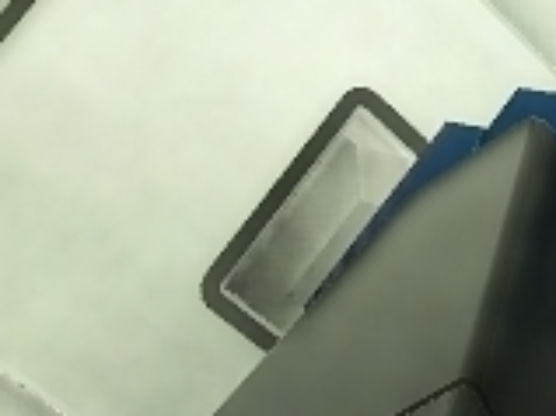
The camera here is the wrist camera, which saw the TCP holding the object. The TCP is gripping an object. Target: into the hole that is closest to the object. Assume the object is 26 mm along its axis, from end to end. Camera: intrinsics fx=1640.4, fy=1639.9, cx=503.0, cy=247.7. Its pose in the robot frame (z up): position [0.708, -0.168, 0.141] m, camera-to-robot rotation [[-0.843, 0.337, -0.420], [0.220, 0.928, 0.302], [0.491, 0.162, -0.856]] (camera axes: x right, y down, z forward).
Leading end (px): x=414, y=247
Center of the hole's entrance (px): x=336, y=234
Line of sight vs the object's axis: 28°
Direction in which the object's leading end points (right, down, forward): [-0.49, -0.15, 0.86]
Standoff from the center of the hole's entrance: 25 mm
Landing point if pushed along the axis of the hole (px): x=282, y=199
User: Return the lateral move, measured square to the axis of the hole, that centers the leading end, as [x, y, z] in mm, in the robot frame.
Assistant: [-3.7, 4.5, 0.0]
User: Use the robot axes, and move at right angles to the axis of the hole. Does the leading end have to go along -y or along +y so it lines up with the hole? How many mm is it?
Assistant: +y, 4 mm
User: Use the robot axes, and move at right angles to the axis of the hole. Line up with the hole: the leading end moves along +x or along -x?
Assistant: -x
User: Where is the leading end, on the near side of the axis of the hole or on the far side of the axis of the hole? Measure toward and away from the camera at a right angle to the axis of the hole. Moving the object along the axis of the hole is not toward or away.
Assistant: Near side
